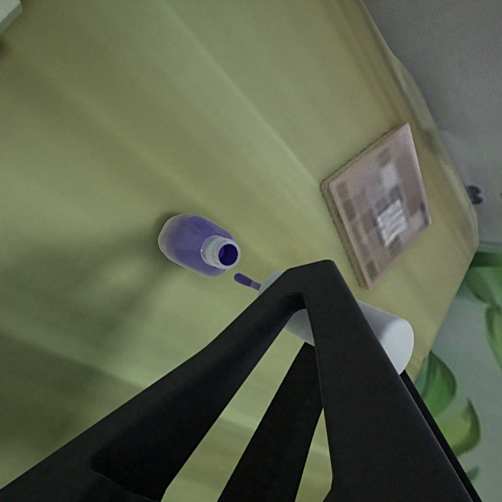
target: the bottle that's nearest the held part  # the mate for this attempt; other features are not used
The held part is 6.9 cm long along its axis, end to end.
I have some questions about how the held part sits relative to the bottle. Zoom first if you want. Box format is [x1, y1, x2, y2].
[180, 220, 290, 330]
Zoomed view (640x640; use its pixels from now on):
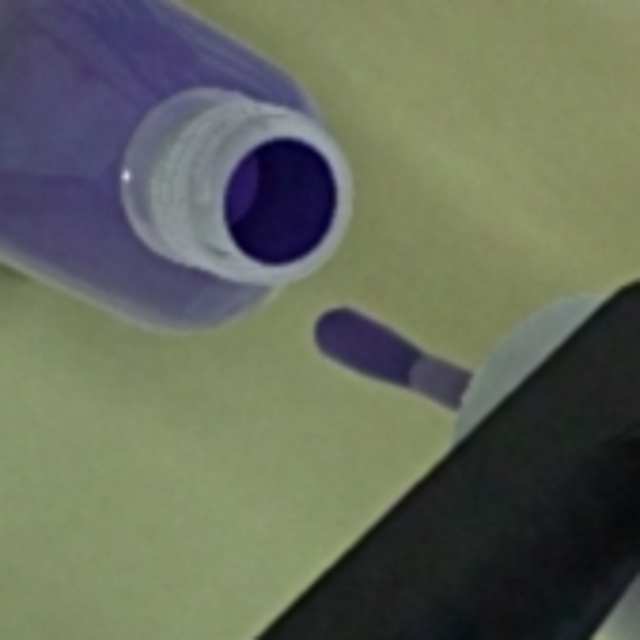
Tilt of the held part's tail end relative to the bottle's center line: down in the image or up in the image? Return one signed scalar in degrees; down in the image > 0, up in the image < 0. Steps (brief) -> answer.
Leading end at [330, 330]
10 mm back along its center line: [407, 366]
If it were straight, that would be at [407, 363]
The difference has a component of 2.8 px down in the image
At about 15.73 px/mm, that's 2.8 / 15.73 = 0.2 mm
Its tail end leans asin(0.2 / 10) = 1° that way, so its leading end points up in the image
Answer: 1
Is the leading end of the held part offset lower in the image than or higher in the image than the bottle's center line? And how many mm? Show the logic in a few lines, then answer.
Leading end at [330, 330], bottle at [282, 202]
Gap along the axis ≈ 6.0 mm
Pushed straight in, it lands at [289, 312]
Its miss has a component of 100.6 px down in the image
Scale that way ≈ 14.12 px/mm
Offset = 100.6 / 14.12 = 7.1 mm
Answer: Lower, 7.1 mm
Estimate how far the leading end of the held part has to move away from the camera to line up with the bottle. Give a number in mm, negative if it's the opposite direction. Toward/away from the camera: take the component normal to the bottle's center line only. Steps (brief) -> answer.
Leading end at [330, 330], bottle at [282, 202]
Gap along the axis ≈ 6.0 mm
Pushed straight in, it lands at [289, 312]
Its miss has a component of 45.4 px away from the camera
Scale that way ≈ 12.13 px/mm
Offset = 45.4 / 12.13 = 3.7 mm
Answer: -3.7
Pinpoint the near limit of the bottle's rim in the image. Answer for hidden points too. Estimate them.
[229, 180]
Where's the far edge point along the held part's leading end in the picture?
[353, 338]
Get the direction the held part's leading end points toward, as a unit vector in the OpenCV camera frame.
[-0.53, -0.16, 0.83]
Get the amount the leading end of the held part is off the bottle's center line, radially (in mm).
8.0 mm
